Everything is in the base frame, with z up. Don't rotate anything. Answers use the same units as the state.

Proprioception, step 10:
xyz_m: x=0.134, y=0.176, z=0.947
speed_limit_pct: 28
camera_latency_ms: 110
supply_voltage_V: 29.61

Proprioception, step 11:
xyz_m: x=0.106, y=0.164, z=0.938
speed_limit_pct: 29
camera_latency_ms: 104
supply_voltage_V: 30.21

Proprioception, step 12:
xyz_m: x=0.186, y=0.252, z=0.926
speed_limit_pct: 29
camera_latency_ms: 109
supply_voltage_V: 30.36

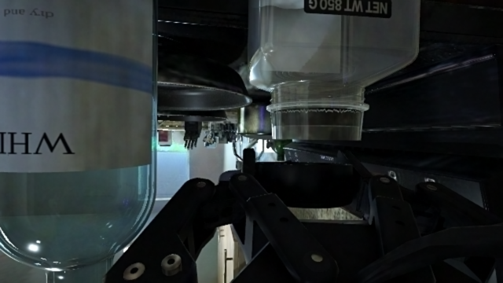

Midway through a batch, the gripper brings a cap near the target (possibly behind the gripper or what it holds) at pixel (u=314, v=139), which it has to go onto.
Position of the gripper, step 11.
x=0.106, y=0.164, z=0.938

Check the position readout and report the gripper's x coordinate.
0.186

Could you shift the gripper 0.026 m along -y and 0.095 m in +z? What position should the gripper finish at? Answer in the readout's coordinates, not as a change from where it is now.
x=0.186, y=0.226, z=1.021
